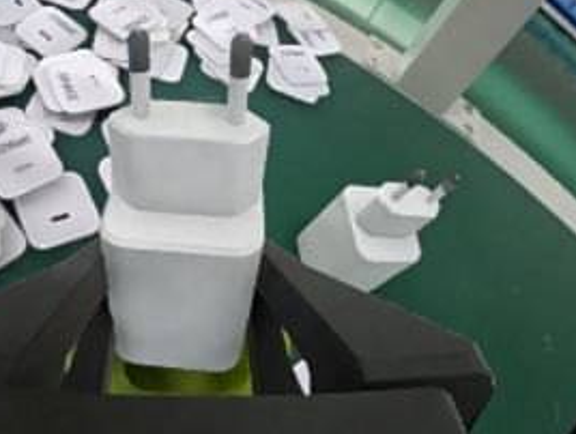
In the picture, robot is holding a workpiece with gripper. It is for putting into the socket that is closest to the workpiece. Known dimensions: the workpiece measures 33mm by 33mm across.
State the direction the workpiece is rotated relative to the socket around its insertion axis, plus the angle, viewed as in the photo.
clockwise, 9°
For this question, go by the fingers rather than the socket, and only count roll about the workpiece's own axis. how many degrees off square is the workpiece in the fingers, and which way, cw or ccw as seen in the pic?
6° cw
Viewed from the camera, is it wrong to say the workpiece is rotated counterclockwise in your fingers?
Yes
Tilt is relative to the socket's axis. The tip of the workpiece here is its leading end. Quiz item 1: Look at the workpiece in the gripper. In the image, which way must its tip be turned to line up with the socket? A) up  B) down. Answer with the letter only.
A
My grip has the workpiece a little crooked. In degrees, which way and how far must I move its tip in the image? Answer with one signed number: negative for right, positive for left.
12°
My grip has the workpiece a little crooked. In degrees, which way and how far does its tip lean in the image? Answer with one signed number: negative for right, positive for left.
-12°
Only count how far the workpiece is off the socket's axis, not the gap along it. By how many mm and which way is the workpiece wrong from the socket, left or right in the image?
5 mm left
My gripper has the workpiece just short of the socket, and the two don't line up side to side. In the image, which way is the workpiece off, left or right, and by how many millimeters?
Left, 5 mm
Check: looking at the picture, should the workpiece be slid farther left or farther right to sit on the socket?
Farther right
